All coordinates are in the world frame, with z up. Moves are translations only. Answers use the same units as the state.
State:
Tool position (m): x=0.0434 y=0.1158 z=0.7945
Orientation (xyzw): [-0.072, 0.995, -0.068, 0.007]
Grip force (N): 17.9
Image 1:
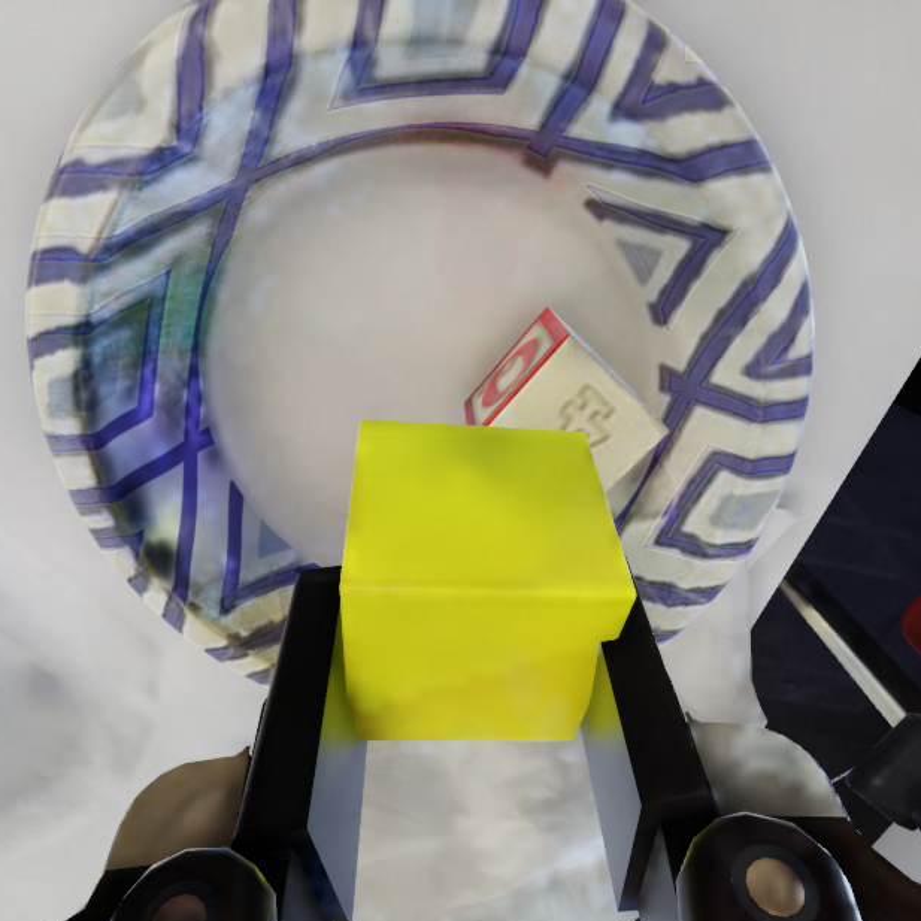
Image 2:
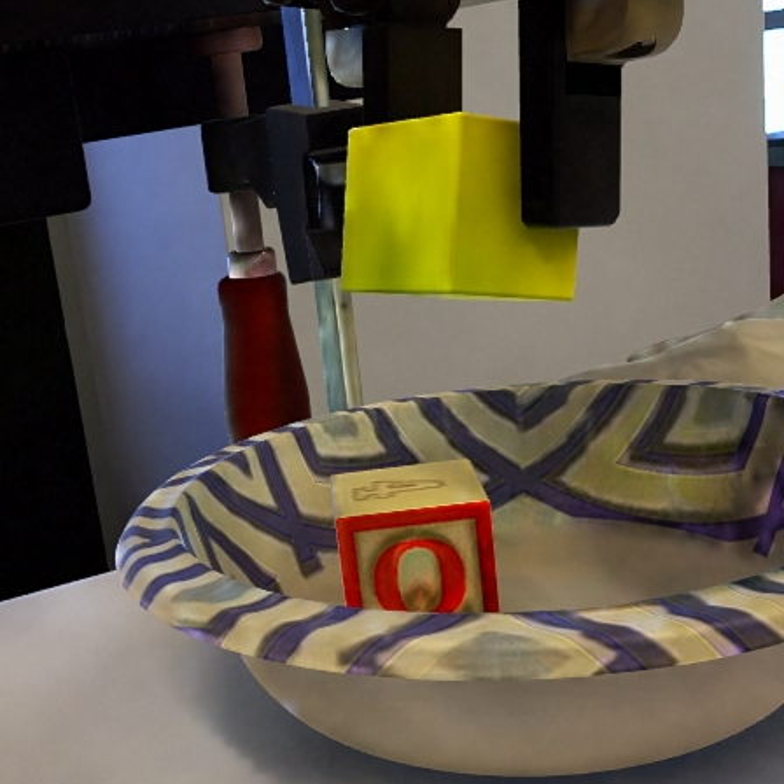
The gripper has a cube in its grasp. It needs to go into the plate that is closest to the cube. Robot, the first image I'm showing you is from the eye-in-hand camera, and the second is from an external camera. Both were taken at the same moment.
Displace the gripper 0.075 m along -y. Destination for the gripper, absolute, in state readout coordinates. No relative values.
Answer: x=0.0434 y=0.0408 z=0.7945

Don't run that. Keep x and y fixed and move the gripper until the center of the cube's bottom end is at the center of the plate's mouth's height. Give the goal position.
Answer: x=0.0434 y=0.1158 z=0.7585
